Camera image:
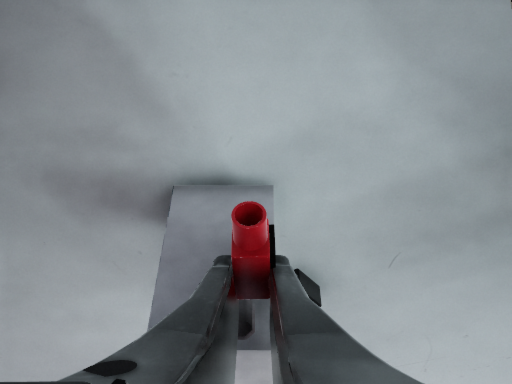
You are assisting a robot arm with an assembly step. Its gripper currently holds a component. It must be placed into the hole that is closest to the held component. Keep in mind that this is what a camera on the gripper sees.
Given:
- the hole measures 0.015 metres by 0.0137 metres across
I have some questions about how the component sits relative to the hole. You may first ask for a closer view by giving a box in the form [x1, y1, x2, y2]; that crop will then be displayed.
[160, 180, 360, 380]
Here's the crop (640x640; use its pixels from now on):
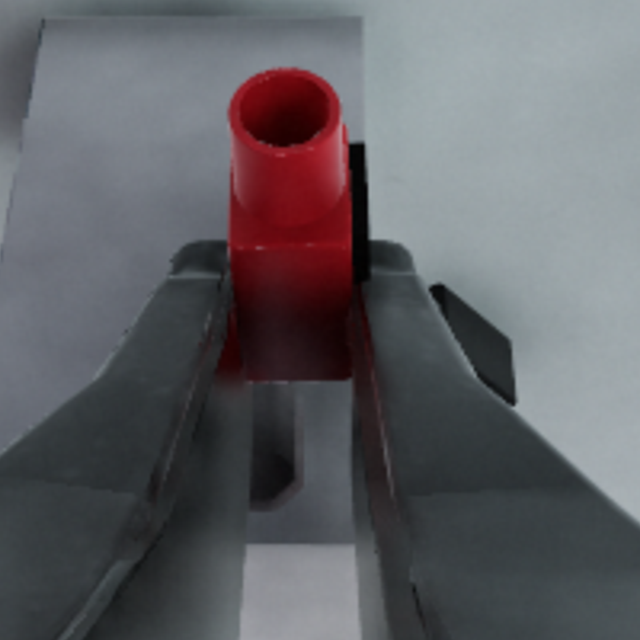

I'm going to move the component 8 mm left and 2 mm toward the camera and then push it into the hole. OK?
Yes. It's already straight, so go ahead.

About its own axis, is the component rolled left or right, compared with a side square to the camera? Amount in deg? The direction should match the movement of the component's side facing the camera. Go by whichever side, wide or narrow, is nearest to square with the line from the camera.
left, 2°

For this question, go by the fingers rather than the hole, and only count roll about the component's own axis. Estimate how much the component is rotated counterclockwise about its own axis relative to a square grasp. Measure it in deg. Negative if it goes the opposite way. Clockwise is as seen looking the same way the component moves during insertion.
1
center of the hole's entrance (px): [231, 434]
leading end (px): [306, 319]
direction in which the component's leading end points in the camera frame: [0.03, 0.66, 0.75]
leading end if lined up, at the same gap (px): [221, 339]
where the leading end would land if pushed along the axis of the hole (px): [308, 415]
